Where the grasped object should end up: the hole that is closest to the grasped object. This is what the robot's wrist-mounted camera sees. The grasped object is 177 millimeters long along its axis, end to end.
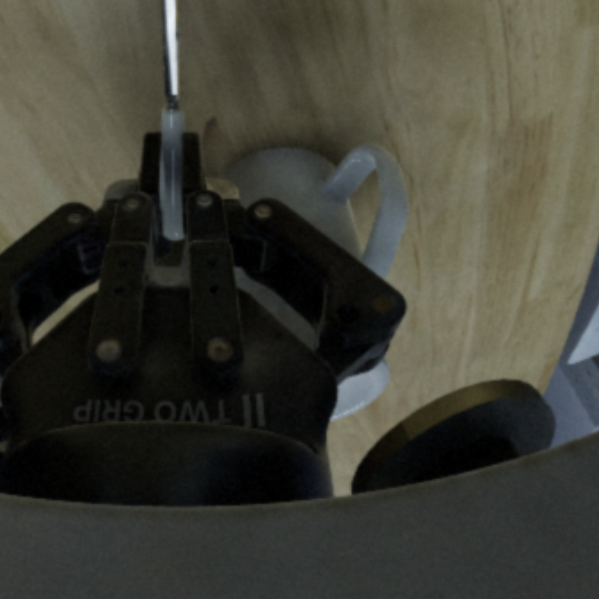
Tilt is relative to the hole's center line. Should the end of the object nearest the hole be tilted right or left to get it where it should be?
right
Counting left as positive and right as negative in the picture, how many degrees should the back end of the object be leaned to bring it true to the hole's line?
6°
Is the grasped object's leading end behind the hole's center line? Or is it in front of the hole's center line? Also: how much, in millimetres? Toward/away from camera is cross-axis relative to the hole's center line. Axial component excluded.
Behind, 1 mm
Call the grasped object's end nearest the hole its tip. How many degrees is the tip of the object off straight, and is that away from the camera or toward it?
6°, toward the camera
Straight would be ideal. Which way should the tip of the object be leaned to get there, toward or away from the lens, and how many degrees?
Away from the lens, 6°
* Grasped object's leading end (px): (175, 238)
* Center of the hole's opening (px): (155, 247)
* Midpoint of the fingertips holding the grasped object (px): (173, 151)
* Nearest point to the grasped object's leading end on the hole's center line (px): (154, 243)
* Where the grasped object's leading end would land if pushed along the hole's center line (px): (175, 242)
